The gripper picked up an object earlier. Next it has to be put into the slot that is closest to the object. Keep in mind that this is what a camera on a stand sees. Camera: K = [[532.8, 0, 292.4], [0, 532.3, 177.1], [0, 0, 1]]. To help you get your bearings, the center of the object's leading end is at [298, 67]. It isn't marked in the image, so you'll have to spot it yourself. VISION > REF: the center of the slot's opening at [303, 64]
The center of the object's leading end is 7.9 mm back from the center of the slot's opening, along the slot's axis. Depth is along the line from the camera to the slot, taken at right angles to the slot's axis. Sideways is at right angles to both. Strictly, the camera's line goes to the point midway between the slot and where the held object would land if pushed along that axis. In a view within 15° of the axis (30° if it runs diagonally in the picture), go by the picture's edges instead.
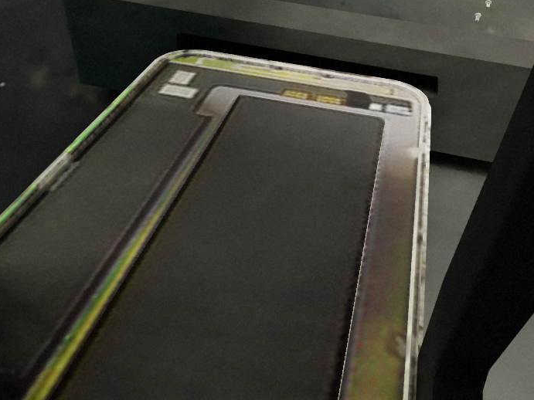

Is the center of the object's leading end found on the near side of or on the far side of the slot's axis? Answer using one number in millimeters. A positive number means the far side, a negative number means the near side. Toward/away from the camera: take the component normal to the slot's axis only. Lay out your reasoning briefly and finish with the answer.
Leading end at [298, 67], slot at [303, 64]
Gap along the axis ≈ 7.9 mm
Pushed straight in, it lands at [304, 55]
Its miss has a component of 8.5 px to the near side
Scale that way ≈ 3.0 px/mm
Offset = 8.5 / 3.0 = 2.8 mm
Answer: -2.8

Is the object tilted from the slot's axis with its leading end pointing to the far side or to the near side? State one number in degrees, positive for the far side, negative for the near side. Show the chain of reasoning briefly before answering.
If it were straight, the object would be seen about 30° from end-on
It's seen about 28° from end-on
Its tail end leans 30 - 28 = 2° to the near side, so its leading end points to the far side
Answer: 2

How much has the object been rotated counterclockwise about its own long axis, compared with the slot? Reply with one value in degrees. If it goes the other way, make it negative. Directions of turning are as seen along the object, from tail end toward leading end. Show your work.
Across its leading end, its midline runs from [197, 51] to [405, 85]
Matched to the slot, that would run from [197, 49] to [405, 86]
So it's rolled about 1° counterclockwise
Answer: 1

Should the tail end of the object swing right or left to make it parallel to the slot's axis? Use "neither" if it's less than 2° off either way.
neither

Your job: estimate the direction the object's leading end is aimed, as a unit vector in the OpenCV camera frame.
[0.24, -0.59, 0.77]

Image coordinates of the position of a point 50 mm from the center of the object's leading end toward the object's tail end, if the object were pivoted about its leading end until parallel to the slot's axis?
[245, 173]

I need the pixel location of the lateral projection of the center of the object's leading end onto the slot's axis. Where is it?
[297, 77]
